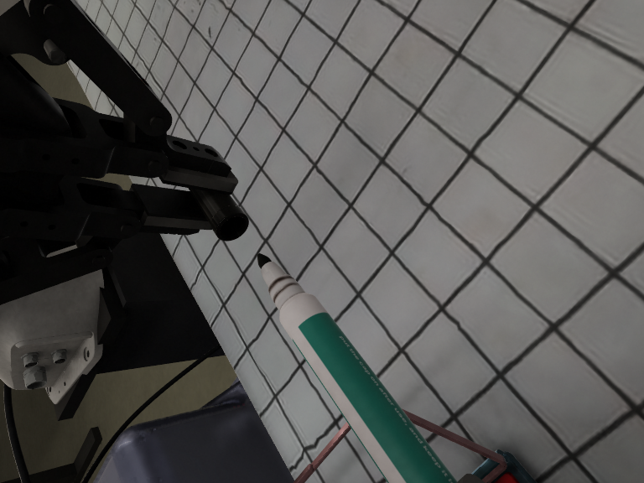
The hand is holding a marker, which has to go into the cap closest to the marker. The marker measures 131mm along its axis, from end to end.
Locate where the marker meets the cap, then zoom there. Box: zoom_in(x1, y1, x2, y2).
zoom_in(140, 150, 320, 330)
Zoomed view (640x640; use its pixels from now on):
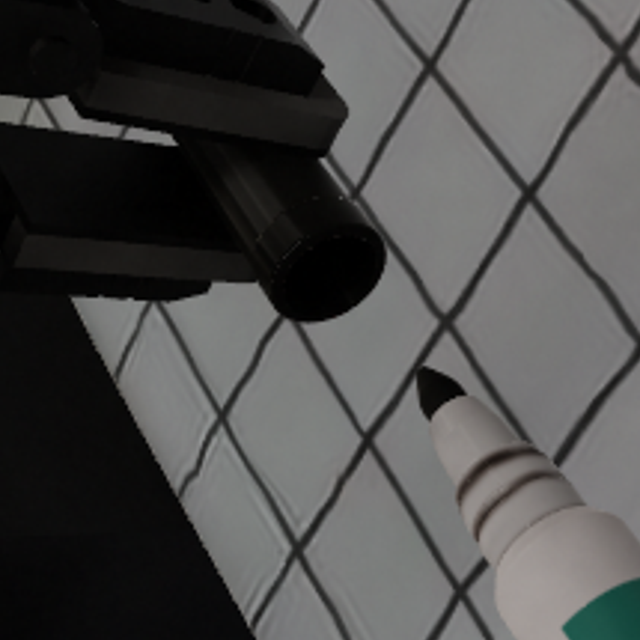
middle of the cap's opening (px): (331, 276)
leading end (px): (421, 370)
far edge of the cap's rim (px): (350, 303)
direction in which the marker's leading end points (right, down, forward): [-0.54, -0.64, 0.55]
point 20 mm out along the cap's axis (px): (403, 380)
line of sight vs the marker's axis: 53.0°
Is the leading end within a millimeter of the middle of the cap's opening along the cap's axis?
no
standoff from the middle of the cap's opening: 26 mm
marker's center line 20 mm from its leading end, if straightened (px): (507, 491)
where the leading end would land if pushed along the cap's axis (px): (325, 235)
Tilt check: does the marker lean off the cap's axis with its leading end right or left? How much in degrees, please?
0.3° left
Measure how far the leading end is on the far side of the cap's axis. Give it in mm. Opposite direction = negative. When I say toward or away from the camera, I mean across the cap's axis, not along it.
-7
